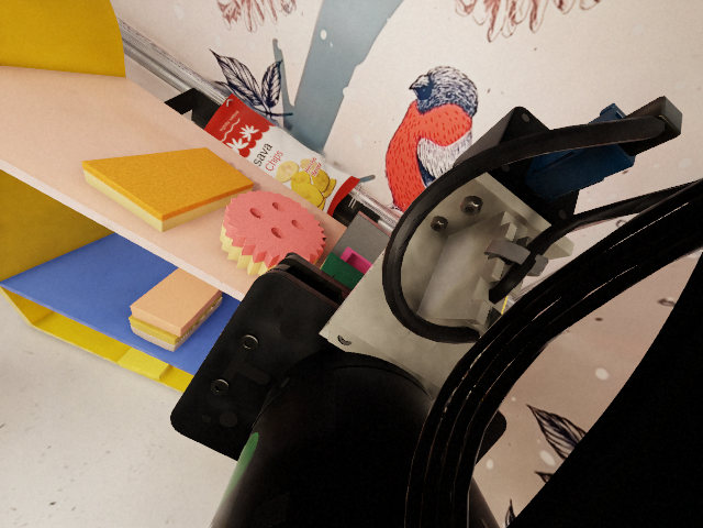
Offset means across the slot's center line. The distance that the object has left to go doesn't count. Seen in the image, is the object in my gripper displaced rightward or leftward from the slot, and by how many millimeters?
Leftward, 23.1 mm

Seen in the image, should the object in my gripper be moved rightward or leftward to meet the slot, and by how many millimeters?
Rightward, 23.1 mm
